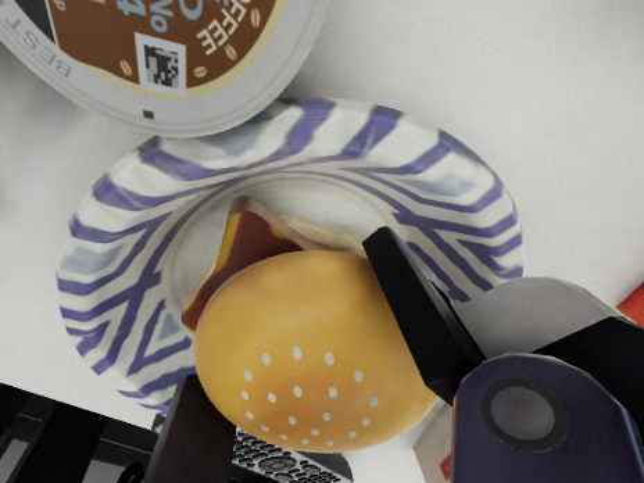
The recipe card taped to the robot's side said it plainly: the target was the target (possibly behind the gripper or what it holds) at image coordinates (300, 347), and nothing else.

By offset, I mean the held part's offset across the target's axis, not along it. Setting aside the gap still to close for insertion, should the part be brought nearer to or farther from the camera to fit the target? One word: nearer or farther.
farther
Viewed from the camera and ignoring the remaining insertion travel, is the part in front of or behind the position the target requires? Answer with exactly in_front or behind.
in_front
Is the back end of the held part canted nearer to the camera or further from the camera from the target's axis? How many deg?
11 degrees nearer
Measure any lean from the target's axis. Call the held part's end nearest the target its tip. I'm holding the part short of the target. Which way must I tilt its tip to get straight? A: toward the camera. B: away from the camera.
A
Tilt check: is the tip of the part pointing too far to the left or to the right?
right
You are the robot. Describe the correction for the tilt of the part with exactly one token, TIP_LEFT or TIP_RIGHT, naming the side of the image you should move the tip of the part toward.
TIP_LEFT
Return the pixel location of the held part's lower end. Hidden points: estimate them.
(316, 352)
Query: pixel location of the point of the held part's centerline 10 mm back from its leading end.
(316, 379)
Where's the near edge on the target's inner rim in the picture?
(265, 154)
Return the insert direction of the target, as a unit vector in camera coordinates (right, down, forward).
[-0.08, -0.62, 0.78]
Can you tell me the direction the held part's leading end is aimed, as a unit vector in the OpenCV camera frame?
[0.07, -0.48, 0.88]
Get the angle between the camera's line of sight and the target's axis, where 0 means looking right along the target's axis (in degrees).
55
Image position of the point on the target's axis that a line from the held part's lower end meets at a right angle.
(303, 370)
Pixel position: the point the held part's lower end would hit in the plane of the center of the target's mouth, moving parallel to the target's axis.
(312, 329)
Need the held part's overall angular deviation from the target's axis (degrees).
13
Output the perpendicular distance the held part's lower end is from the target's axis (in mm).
10.2
